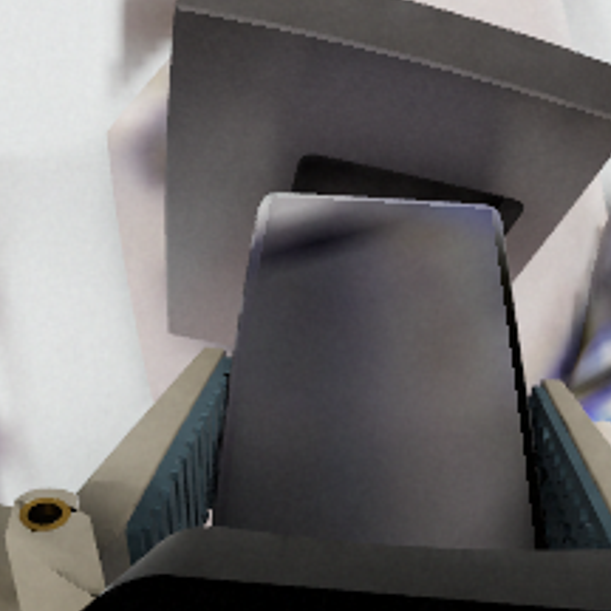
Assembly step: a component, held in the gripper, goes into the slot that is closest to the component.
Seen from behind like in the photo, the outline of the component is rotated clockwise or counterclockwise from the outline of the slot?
counterclockwise

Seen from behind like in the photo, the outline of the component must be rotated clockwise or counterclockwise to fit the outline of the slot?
clockwise

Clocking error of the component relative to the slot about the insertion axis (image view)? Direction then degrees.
CCW 12 deg

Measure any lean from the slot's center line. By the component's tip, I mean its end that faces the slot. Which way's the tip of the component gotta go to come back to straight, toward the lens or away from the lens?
Toward

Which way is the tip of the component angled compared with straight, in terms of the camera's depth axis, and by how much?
Away from the camera, 5°

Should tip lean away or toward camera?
toward

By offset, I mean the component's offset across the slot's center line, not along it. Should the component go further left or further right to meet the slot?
right

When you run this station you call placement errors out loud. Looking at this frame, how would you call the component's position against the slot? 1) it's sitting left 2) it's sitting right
1

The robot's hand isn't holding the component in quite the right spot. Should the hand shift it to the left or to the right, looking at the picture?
It should shift it to the right.
